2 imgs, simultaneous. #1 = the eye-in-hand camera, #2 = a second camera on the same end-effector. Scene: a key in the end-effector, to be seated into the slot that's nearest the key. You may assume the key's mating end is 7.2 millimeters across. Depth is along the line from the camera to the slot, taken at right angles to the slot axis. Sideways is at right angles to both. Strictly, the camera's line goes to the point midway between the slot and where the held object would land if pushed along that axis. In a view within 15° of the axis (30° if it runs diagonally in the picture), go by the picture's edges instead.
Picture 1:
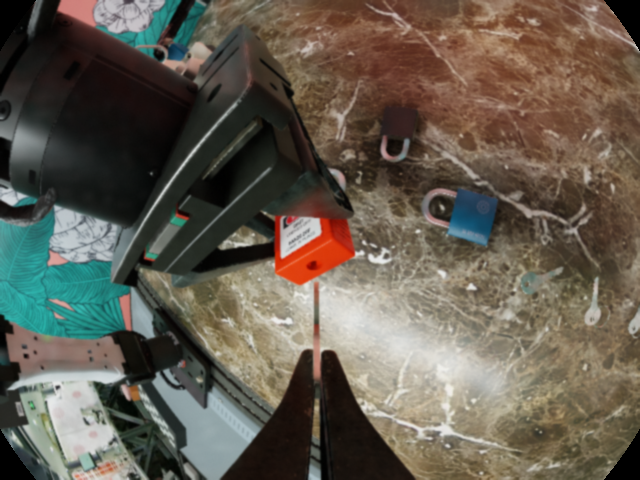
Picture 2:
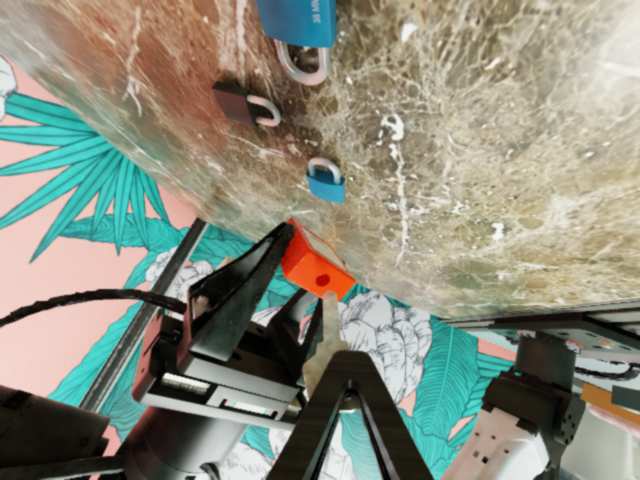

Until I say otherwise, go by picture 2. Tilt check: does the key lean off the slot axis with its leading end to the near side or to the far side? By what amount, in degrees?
near side, 1 degree
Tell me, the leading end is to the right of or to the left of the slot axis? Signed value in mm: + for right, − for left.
0
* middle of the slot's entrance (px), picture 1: (314,265)
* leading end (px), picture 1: (316,283)
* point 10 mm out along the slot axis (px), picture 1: (316,282)
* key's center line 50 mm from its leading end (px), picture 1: (317,378)
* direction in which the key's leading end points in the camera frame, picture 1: [-0.02, -0.54, 0.84]
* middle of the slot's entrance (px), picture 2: (322,280)
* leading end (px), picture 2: (329,291)
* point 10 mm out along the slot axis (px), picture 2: (328,291)
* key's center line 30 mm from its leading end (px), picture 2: (332,344)
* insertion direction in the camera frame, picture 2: [-0.29, -0.44, 0.85]
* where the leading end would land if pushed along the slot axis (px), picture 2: (323,280)
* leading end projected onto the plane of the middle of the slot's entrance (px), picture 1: (314,266)
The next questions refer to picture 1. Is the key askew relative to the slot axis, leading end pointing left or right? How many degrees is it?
right, 4 degrees
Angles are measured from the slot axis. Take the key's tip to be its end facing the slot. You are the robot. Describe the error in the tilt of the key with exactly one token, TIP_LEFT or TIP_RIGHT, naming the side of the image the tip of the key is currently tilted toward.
TIP_RIGHT
